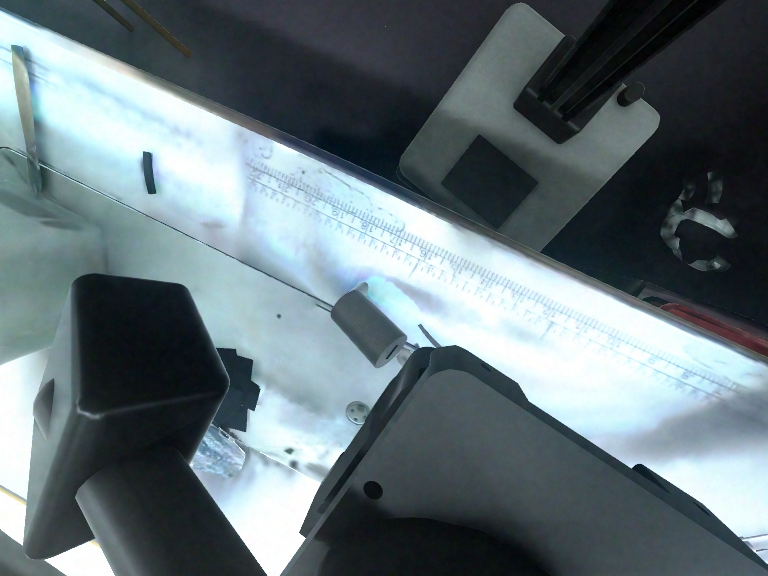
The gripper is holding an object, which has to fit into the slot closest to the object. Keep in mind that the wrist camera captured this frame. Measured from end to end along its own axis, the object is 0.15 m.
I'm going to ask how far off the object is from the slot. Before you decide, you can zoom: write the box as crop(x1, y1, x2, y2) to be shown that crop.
crop(360, 310, 460, 410)
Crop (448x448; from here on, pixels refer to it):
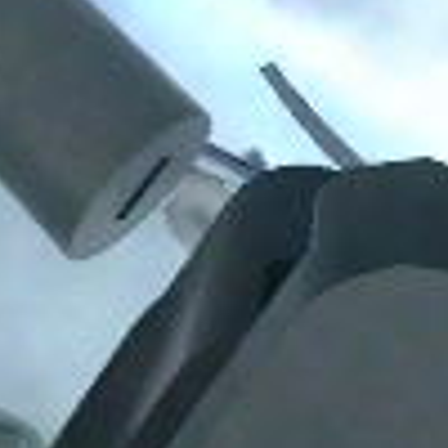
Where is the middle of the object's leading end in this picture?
[178, 189]
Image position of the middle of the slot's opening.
[142, 188]
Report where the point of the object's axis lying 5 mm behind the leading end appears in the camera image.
[202, 213]
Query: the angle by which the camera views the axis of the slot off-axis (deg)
75°
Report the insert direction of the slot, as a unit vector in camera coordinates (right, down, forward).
[-0.67, -0.61, 0.43]
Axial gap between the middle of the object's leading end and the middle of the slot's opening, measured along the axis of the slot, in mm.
3.8 mm
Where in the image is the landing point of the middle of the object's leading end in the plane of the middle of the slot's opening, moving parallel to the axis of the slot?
[159, 170]
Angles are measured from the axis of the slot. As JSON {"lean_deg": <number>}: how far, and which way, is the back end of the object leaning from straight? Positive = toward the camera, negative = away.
{"lean_deg": 6}
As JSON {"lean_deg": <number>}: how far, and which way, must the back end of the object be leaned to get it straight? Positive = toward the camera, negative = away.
{"lean_deg": -6}
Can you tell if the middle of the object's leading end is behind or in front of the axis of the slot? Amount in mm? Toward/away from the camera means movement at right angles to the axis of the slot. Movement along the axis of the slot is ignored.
Can't tell exactly from this view: somewhere between 6.0 mm in front and 5.0 mm behind. A closer look or another angle would help.
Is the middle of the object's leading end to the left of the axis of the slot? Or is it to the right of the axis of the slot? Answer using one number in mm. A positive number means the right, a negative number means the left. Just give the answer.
3.6
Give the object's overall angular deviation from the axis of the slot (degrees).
6°
